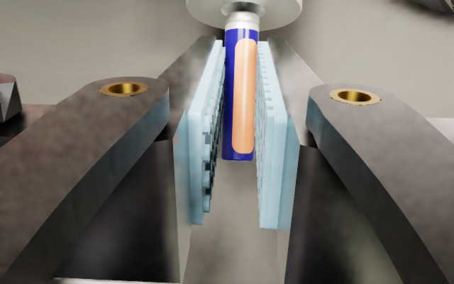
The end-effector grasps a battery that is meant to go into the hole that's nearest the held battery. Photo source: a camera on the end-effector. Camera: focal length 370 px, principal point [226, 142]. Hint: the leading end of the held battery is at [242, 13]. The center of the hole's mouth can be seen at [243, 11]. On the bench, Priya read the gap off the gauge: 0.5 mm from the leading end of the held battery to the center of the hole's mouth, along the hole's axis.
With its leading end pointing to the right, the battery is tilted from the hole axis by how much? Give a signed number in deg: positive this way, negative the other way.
-1
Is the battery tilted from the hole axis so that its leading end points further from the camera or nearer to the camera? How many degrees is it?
5 degrees nearer
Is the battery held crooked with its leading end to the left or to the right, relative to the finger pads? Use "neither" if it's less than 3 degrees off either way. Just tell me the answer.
neither
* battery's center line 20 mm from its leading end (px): [240, 79]
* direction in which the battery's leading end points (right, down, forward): [0.03, -1.00, -0.03]
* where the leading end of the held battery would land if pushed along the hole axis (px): [242, 11]
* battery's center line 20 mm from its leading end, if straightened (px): [238, 78]
